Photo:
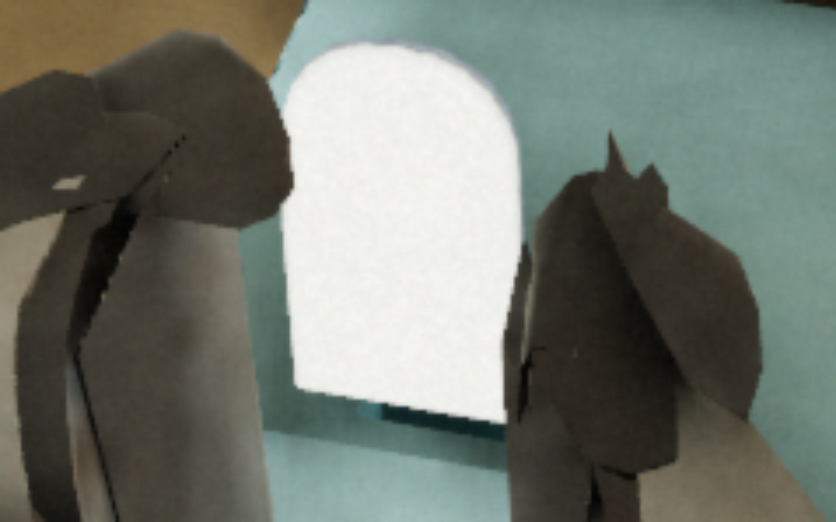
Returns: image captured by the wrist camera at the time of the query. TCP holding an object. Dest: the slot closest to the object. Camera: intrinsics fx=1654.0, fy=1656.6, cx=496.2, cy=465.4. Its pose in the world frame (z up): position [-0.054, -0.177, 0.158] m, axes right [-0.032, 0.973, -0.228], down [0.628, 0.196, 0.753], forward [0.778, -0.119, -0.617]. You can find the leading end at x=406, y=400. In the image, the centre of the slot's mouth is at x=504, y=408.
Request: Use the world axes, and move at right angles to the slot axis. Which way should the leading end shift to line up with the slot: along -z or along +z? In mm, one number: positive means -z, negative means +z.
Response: 2.6
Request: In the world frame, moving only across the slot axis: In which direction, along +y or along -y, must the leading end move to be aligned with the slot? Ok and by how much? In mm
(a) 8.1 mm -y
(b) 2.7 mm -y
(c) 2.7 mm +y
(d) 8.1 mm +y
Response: d
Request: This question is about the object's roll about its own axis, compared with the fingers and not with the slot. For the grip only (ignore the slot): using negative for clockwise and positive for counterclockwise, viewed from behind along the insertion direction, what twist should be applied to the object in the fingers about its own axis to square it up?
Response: 13°
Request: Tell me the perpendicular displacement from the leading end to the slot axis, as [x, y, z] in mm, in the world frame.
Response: [0.0, 8.1, -2.6]
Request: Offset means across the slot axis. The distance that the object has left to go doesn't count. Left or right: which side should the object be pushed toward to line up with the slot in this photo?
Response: right
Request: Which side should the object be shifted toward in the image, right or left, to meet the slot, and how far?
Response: Right, 8.5 mm
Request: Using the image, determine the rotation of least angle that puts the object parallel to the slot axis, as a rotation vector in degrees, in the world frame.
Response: [0, 1, 0]
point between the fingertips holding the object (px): x=402, y=247
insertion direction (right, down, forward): [-0.03, 0.63, 0.78]
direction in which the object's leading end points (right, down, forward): [-0.03, 0.64, 0.77]
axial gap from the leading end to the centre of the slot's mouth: 1.6 mm
